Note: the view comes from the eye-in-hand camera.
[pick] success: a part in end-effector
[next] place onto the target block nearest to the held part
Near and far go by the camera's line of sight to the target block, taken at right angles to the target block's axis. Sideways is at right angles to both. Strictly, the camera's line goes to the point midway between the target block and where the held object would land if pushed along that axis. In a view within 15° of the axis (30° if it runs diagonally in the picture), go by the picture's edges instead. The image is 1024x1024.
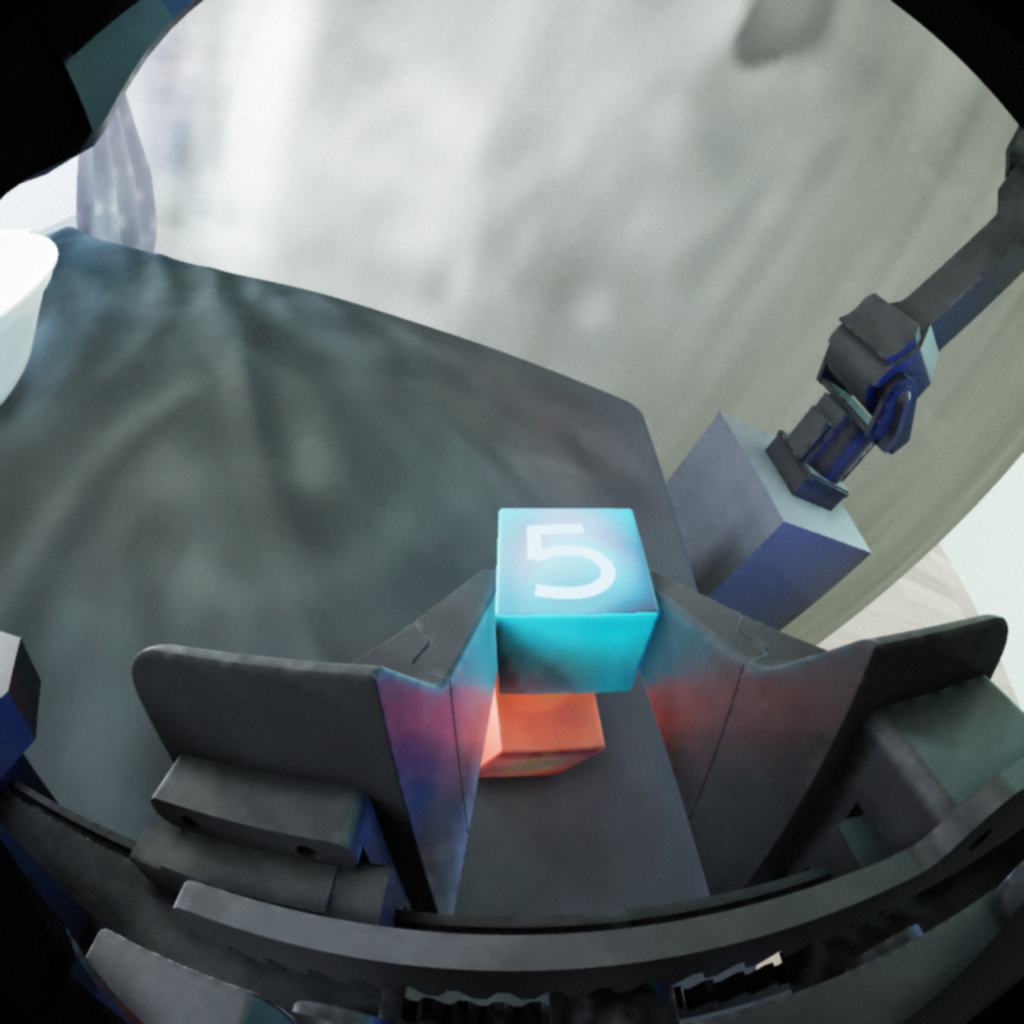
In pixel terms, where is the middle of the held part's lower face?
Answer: (561, 640)
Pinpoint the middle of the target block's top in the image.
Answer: (548, 697)
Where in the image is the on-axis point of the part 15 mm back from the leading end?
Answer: (566, 602)
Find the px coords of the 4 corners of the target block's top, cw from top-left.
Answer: (488, 643), (587, 650), (607, 748), (500, 753)
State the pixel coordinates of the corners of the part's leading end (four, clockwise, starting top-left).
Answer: (501, 594), (613, 593), (630, 692), (498, 695)
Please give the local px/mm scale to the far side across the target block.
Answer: 3.1
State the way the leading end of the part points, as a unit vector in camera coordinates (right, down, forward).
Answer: [0.00, 0.76, 0.65]
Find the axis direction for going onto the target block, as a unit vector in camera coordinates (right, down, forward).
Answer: [-0.36, 0.66, 0.66]
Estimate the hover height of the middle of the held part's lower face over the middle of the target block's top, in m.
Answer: 0.0163
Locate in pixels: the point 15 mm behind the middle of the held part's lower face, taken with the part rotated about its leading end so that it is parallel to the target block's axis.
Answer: (591, 609)
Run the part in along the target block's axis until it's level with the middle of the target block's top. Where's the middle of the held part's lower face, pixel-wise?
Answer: (535, 668)
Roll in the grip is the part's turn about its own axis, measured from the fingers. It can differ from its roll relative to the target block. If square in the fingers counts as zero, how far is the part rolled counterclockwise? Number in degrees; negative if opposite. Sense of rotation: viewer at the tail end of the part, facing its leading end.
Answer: -0.2
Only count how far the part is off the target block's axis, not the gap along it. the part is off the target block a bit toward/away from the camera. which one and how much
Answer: away, 3.5 mm
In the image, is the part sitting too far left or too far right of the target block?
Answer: Left
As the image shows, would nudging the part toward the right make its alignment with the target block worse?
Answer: No
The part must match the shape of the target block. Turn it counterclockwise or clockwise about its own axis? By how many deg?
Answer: 7.9 deg counterclockwise
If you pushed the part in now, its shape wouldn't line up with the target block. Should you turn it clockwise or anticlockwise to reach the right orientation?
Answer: Turn it anticlockwise.
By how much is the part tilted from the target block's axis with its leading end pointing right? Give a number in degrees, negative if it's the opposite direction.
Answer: 18.8
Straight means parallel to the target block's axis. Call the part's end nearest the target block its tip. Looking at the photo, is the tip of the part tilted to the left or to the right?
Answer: To the right.
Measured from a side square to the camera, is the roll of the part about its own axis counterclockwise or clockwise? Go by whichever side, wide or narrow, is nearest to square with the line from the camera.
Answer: counterclockwise
